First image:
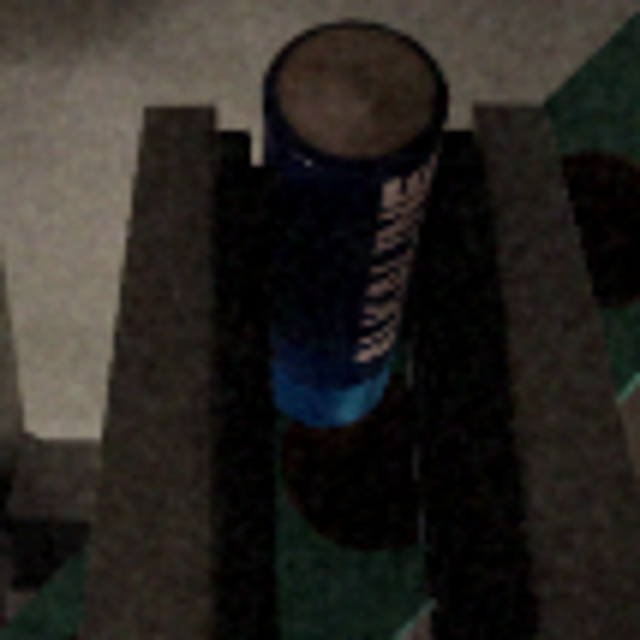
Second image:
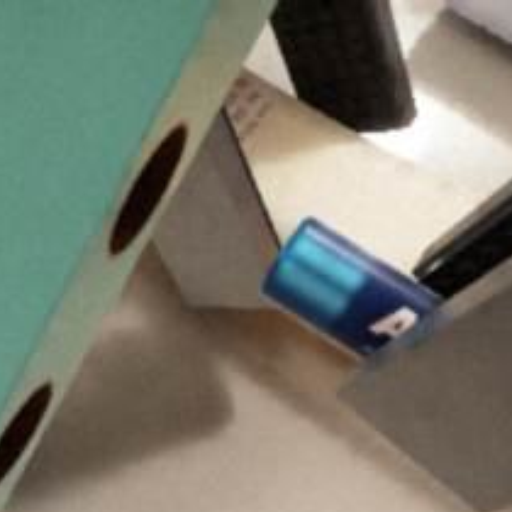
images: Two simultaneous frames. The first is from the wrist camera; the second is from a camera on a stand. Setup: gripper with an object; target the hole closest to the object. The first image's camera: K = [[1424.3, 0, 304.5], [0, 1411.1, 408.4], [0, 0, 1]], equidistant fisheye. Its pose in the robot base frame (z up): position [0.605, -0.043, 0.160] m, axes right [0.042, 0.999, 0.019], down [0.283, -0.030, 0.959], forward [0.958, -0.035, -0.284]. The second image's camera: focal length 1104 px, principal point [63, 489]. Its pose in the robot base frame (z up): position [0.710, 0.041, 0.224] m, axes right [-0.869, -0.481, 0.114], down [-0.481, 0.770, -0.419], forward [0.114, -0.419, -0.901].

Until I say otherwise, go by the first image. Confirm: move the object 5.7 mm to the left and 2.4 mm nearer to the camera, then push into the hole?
No. That move goes the wrong way. Swing the object's back end 3° nearer to the camera, pivoting on its leading end. Shift the object 5.7 mm to the right and 2.4 mm nearer to the camera. Then slide it straight in.
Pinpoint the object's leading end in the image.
[325, 370]
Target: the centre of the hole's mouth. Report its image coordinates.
[374, 460]
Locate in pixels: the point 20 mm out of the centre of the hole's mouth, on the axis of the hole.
[392, 396]
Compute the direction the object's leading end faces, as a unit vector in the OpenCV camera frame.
[-0.03, 0.33, 0.94]
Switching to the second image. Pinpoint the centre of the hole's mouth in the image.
[148, 191]
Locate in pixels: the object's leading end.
[281, 253]
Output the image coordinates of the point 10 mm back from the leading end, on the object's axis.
[355, 300]
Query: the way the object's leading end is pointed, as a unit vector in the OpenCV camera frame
[-0.83, -0.55, 0.10]
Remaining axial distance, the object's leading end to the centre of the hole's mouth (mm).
15.8 mm
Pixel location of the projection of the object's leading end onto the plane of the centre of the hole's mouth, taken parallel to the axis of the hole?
[164, 184]
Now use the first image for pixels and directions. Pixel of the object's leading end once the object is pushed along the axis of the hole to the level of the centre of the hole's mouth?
[318, 423]
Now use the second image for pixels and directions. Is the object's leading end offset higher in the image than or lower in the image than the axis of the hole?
Higher
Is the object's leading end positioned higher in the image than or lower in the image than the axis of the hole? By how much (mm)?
Higher, 1.5 mm
